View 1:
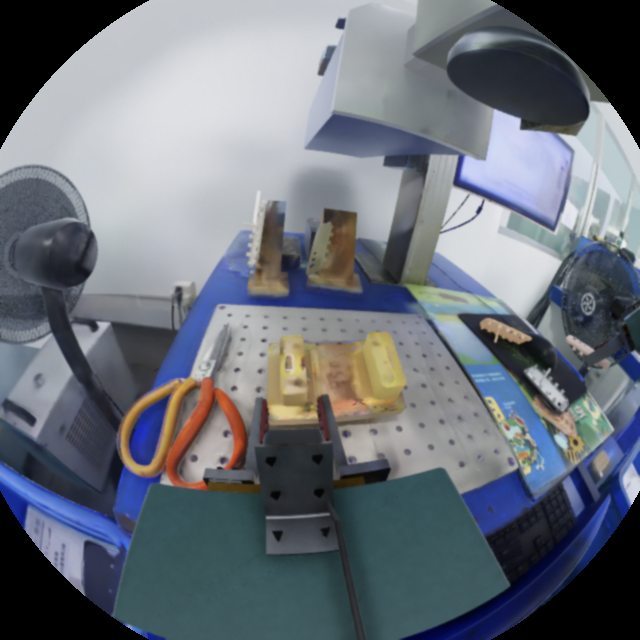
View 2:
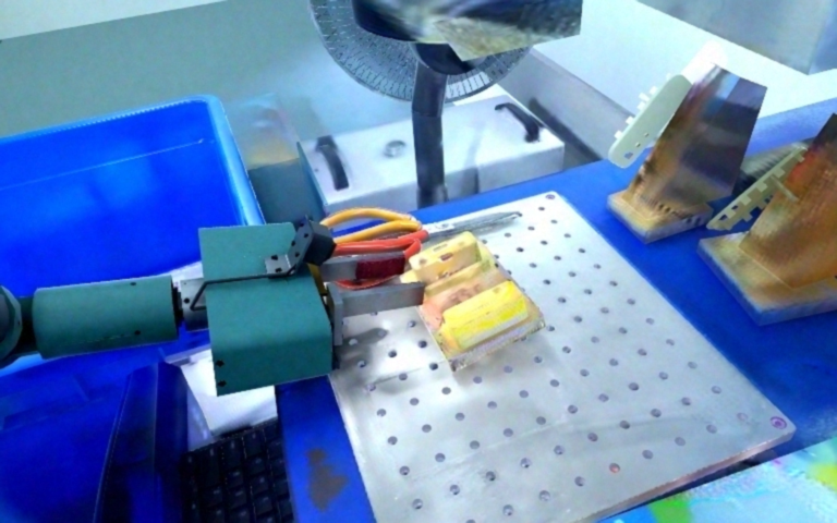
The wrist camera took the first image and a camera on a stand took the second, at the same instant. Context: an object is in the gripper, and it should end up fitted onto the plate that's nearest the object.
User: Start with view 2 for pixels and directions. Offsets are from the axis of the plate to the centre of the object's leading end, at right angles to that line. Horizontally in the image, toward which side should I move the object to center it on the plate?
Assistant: The right.
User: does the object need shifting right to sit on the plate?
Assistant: yes
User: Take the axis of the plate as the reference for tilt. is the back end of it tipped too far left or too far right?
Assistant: left
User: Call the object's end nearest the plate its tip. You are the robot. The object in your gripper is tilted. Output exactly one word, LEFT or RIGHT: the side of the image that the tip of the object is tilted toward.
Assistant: RIGHT
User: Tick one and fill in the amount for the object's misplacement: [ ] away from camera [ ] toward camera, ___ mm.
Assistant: Away from camera, 9.7 mm
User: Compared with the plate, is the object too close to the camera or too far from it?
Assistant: Too far
